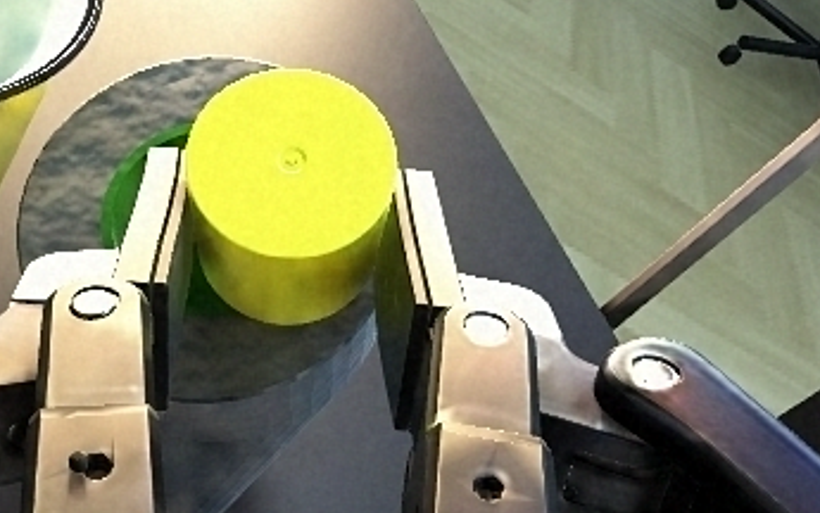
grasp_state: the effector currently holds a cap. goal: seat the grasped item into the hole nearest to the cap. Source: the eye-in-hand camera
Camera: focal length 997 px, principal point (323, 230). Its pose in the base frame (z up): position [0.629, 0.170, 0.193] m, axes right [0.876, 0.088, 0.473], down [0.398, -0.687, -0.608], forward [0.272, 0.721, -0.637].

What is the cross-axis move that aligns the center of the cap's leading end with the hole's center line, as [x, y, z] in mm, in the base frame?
[-14.0, 4.8, -4.4]

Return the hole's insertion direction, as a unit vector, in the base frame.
[0.40, 0.38, -0.84]

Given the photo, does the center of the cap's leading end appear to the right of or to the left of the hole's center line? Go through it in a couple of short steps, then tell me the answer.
Leading end at (287, 238), hole at (208, 214)
Gap along the axis ≈ 5.2 mm
Pushed straight in, it lands at (288, 250)
Its miss has a component of 74.2 px right
Scale that way ≈ 5.81 px/mm
Offset = 74.2 / 5.81 = 12.8 mm
Answer: Right

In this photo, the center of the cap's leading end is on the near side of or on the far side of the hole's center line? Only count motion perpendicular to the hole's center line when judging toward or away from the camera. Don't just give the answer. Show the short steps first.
Leading end at (287, 238), hole at (208, 214)
Gap along the axis ≈ 5.2 mm
Pushed straight in, it lands at (288, 250)
Its miss has a component of 45.7 px to the near side
Scale that way ≈ 5.29 px/mm
Offset = 45.7 / 5.29 = 8.6 mm
Answer: Near side

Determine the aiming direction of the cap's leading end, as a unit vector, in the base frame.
[0.36, 0.39, -0.85]

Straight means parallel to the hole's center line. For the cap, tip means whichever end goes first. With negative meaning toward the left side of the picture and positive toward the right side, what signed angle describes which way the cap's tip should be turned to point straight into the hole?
+2°

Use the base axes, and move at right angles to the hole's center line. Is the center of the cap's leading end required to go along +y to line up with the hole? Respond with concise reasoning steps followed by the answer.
Move right ≈ -12.8 mm, along [0.84, 0.23, 0.50]
Move to the far side ≈ 8.6 mm, along [-0.38, 0.90, 0.22]
y: -12.8 × 0.23 + 8.6 × 0.9 = 4.8 mm
Answer: Yes
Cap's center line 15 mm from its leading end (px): (289, 201)
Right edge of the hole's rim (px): (304, 202)
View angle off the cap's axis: 22 degrees
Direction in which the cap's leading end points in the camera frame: [-0.05, 0.39, 0.92]
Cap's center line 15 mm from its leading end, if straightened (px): (286, 199)
